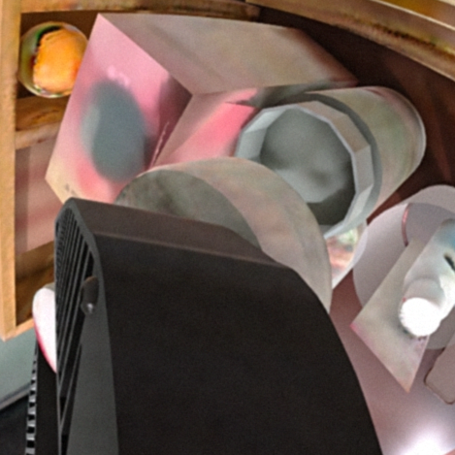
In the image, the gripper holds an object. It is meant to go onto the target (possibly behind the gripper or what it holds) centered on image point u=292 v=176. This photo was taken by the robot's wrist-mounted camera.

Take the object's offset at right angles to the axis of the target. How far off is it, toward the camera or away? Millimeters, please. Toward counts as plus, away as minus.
+2.4 mm
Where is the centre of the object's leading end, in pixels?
(231, 270)
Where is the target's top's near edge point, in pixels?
(347, 141)
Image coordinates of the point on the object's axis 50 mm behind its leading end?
(77, 328)
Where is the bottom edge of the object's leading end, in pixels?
(272, 373)
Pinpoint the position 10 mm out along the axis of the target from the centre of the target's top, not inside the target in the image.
(280, 181)
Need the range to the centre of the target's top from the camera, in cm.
17.3 cm
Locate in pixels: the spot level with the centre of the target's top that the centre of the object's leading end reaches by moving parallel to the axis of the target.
(318, 211)
